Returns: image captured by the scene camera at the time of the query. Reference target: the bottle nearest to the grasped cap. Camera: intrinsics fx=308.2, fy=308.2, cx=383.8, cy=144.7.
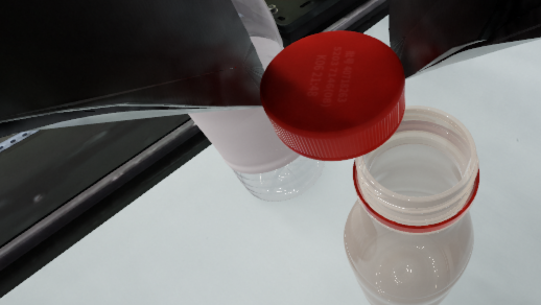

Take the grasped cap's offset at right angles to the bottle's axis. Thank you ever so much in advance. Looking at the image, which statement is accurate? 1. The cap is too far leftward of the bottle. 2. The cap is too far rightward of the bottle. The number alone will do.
1
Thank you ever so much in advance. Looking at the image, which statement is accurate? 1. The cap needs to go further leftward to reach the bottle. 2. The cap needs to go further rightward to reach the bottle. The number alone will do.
2
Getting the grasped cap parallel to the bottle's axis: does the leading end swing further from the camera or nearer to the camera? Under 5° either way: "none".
none
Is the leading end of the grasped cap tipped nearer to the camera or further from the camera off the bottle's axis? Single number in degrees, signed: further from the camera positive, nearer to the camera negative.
3
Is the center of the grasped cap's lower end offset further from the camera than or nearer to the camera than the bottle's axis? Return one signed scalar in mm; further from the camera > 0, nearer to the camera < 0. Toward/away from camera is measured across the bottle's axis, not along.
14.7
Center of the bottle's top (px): [416, 147]
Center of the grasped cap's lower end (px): [338, 103]
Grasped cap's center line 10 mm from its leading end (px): [333, 80]
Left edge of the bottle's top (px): [357, 153]
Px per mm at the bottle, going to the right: 3.4
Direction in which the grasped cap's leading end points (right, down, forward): [0.04, 0.54, 0.84]
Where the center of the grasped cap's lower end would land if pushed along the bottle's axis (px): [342, 117]
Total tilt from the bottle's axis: 3°
